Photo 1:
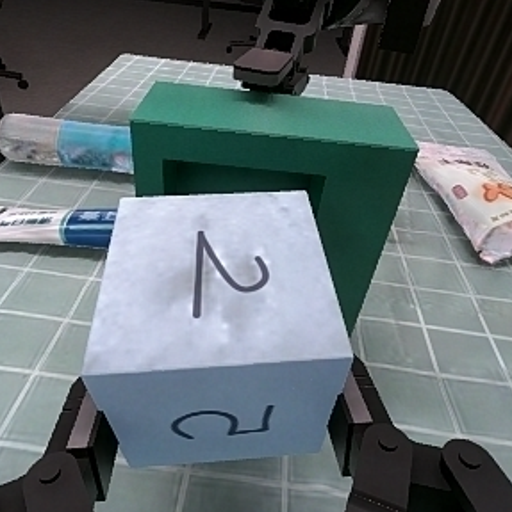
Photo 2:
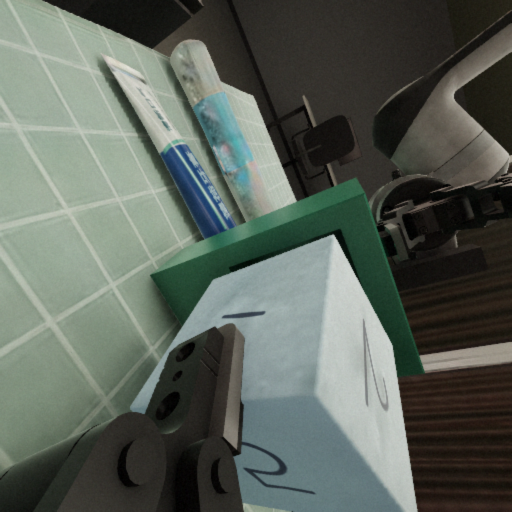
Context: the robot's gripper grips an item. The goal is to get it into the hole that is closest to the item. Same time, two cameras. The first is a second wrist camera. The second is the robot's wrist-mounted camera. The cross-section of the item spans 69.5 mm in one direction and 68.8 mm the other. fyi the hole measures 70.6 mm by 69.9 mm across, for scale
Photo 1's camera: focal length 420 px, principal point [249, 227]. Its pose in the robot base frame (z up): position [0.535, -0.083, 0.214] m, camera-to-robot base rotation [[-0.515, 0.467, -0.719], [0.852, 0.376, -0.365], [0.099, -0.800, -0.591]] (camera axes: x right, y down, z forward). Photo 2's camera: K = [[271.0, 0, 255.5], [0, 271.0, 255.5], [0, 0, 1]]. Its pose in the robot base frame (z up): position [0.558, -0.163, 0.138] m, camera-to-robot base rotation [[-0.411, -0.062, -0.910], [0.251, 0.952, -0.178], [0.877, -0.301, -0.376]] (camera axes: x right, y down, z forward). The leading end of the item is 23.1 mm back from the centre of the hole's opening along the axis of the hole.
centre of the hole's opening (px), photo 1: [238, 231]
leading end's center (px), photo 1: [218, 256]
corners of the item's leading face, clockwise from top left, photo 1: [119, 196], [306, 189], [291, 300], [148, 308]
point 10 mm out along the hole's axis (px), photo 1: [237, 244]
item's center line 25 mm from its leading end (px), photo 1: [219, 303]
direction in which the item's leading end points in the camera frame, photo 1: [-0.08, -0.68, 0.73]
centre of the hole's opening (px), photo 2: [302, 300]
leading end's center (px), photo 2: [299, 310]
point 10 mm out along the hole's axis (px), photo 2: [301, 309]
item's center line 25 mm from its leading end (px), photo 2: [291, 350]
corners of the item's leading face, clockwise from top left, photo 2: [212, 279], [334, 233], [392, 344], [276, 361]
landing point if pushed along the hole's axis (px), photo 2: [303, 288]
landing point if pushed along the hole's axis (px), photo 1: [222, 224]
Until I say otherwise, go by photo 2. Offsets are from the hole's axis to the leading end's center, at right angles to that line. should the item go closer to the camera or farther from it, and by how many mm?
farther from the camera, 8 mm
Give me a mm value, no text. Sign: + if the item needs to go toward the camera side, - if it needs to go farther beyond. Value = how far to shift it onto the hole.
-8
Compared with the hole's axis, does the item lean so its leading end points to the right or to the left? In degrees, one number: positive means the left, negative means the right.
-2
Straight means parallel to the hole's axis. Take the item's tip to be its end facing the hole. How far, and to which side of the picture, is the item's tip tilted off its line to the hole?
2° to the right
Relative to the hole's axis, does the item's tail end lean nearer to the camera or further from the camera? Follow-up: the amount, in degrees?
10 deg further
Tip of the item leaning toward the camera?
Yes
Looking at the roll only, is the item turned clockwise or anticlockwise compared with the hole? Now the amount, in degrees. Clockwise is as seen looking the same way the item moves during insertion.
5 deg anticlockwise
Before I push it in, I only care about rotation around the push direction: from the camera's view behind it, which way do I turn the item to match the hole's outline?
Clockwise
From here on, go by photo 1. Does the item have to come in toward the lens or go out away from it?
out
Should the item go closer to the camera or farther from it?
Farther
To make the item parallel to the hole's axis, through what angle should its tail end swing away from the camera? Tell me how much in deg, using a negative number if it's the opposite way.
-6
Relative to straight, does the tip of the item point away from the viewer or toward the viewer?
toward
